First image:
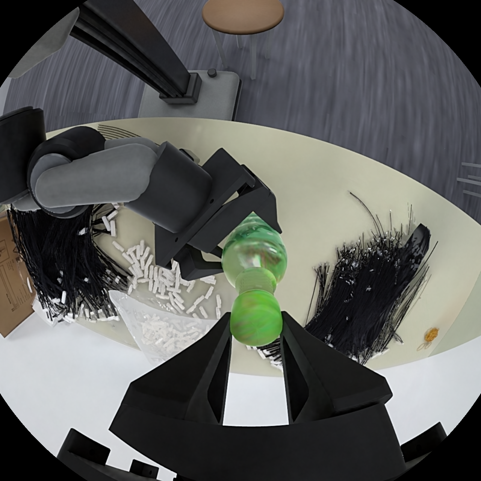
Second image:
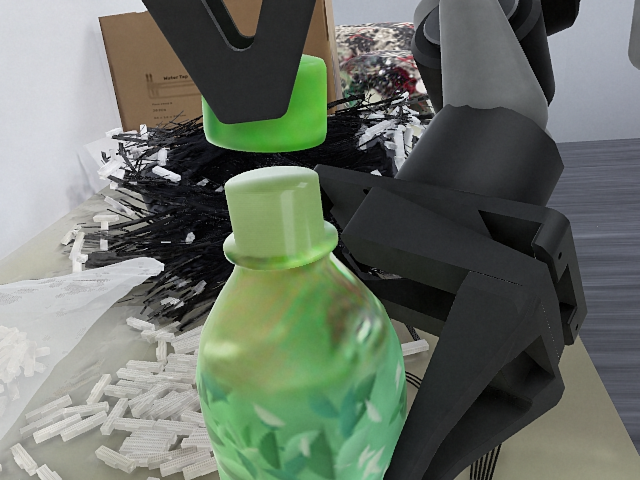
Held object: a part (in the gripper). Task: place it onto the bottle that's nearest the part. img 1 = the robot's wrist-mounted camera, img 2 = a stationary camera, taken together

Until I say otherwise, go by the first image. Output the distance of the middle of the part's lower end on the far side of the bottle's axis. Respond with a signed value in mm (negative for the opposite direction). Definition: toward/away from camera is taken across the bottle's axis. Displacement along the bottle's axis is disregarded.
-0.2
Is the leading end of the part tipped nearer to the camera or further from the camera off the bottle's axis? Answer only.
further
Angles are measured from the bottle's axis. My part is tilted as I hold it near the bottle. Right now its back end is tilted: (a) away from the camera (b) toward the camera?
b
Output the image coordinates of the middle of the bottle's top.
(256, 299)
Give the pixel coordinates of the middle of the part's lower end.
(255, 309)
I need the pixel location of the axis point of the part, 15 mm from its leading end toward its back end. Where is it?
(256, 324)
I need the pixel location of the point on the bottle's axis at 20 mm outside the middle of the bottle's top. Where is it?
(256, 319)
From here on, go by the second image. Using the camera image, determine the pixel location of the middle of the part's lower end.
(266, 136)
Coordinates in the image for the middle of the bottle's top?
(271, 180)
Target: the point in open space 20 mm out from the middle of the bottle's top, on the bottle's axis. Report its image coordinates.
(260, 101)
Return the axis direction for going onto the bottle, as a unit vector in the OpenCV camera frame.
[0.10, 0.91, 0.41]
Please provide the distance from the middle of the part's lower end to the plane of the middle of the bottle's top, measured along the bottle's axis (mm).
11.2 mm
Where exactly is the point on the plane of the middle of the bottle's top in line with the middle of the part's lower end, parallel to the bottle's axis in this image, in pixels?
(272, 179)
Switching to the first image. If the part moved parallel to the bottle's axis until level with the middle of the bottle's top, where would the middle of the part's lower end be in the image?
(255, 299)
